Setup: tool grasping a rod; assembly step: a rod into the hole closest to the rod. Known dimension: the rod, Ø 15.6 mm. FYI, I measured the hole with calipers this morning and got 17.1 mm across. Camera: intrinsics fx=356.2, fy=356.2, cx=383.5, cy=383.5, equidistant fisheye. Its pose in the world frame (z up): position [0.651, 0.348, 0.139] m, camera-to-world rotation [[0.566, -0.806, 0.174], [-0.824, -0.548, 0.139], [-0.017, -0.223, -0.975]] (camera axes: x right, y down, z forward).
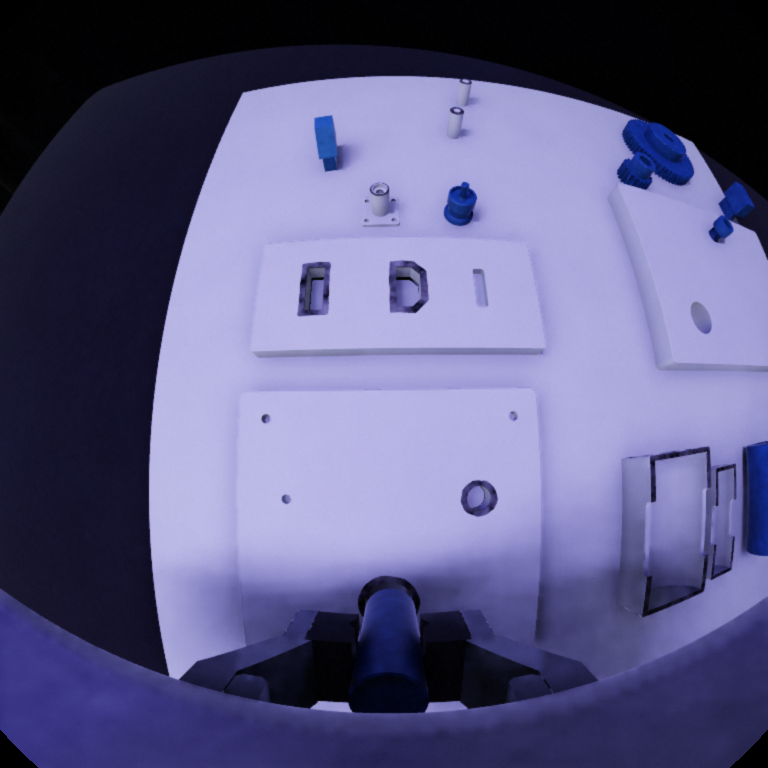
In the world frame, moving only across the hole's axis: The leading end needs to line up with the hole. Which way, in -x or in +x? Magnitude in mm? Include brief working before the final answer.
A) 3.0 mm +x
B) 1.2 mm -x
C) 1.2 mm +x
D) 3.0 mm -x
Move right ≈ -0.4 mm, along [0.56, -0.83, 0.00]
Move away from the camera ≈ 3.4 mm, along [-0.83, -0.56, 0.00]
x: -0.4 × 0.56 + 3.4 × -0.83 = -3.0 mm
=> D

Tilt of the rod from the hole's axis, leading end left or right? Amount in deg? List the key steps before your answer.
Leading end at [390, 609]
30 mm back along its center line: [389, 657]
If it were straight, that would be at [390, 655]
The difference has a component of 0.8 px left
At about 4.23 px/mm, that's 0.8 / 4.23 = 0.2 mm
Its tail end leans asin(0.2 / 30) = 0° that way
=> 0°

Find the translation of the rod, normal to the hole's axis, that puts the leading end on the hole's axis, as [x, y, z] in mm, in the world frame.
[-3.1, -1.6, 0.0]

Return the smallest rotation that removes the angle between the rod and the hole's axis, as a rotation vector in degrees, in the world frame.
[0, 1, 0]

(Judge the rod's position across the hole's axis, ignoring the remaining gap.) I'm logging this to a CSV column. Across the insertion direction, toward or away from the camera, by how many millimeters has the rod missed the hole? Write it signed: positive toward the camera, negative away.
3.4

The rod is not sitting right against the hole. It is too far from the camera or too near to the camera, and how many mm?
Too near to the camera, by 3.4 mm.

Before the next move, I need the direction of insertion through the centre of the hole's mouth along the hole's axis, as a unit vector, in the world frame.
[0.00, 0.00, -1.00]

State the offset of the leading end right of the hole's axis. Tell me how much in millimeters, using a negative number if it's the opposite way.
+0.4

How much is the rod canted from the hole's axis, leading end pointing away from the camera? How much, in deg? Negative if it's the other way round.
-1

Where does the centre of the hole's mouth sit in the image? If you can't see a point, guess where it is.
[389, 603]

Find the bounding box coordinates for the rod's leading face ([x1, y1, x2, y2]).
[365, 588, 414, 630]

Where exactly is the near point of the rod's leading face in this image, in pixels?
[390, 588]

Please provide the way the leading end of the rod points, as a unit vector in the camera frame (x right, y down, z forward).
[0.02, 0.21, 0.98]

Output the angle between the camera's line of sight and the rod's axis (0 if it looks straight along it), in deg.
24

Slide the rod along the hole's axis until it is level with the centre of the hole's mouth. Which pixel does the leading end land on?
[390, 595]

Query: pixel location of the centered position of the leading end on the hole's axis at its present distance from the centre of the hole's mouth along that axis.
[388, 619]
